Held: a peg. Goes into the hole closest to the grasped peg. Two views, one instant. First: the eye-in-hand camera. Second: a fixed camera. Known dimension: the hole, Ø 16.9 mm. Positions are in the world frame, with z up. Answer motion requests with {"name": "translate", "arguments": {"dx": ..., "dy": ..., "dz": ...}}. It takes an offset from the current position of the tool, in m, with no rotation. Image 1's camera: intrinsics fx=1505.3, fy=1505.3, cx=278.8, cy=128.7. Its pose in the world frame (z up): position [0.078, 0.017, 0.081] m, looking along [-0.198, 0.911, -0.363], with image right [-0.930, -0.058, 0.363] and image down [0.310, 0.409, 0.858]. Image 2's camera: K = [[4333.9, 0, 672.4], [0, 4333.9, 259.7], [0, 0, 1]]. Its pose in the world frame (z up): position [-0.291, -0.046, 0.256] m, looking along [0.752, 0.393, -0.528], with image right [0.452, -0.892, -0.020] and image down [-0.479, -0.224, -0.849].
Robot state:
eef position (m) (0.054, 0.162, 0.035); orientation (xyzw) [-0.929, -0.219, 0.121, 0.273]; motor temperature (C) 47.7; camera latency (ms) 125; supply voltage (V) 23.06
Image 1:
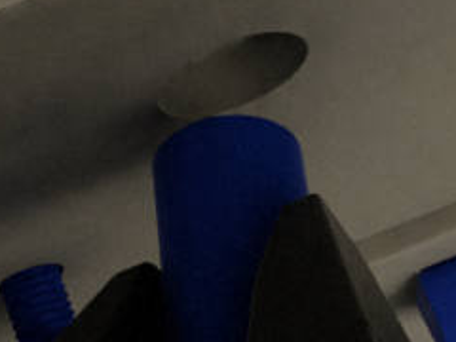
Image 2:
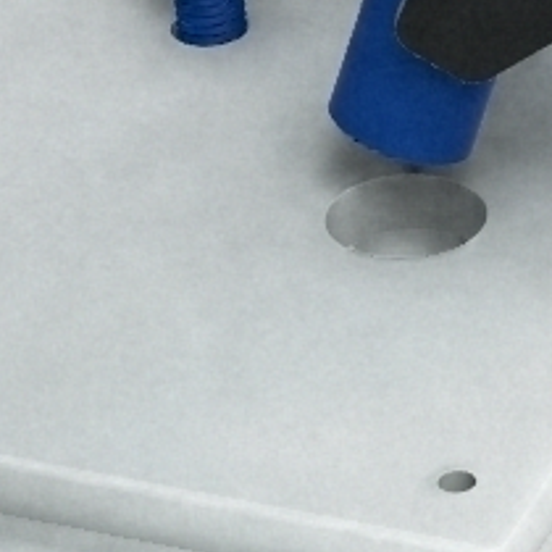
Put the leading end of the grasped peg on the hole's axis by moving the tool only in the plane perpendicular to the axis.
{"name": "translate", "arguments": {"dx": -0.004, "dy": -0.002, "dz": 0.000}}
